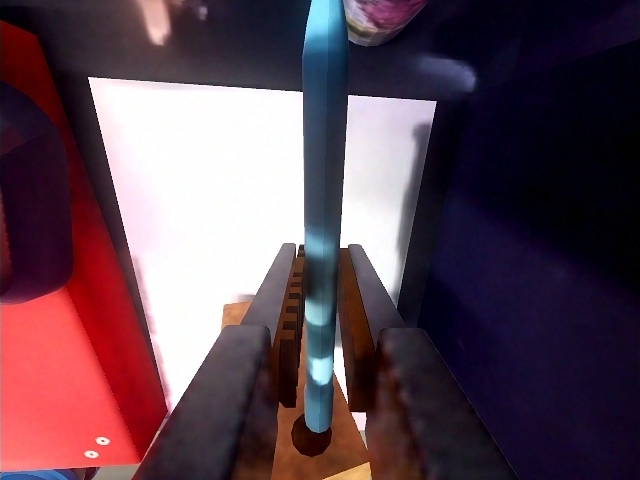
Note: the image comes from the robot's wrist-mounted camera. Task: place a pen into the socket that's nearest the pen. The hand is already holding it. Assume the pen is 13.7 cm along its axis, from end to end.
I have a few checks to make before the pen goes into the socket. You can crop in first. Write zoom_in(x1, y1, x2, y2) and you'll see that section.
zoom_in(250, 340, 390, 480)
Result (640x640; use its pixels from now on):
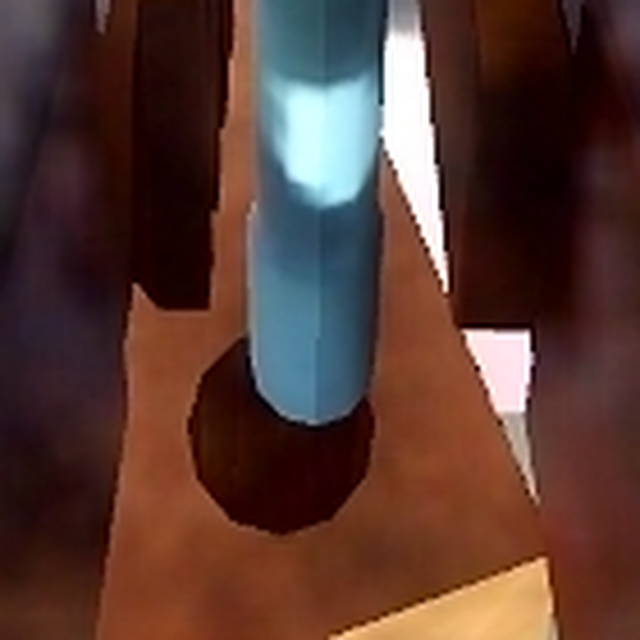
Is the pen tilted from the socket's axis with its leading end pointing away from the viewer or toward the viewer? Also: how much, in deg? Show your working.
If it were straight, the pen would be seen about 33° from end-on
It's seen about 30° from end-on
Its rear end leans 33 - 30 = 3° toward the viewer, so its leading end points away from the viewer
Answer: Away, 3 degrees
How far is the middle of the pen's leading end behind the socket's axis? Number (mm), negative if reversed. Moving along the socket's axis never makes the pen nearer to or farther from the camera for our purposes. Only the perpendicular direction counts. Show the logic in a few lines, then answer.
Leading end at (313, 363), socket at (281, 422)
Gap along the axis ≈ 4.3 mm
Pushed straight in, it lands at (311, 395)
Its miss has a component of 28.7 px away from the viewer
Scale that way ≈ 12.21 px/mm
Offset = 28.7 / 12.21 = 2.4 mm
Answer: 2.4
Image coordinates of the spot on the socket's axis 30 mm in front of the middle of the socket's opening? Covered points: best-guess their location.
(290, 172)
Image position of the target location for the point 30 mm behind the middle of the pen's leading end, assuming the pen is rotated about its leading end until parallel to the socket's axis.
(325, 108)
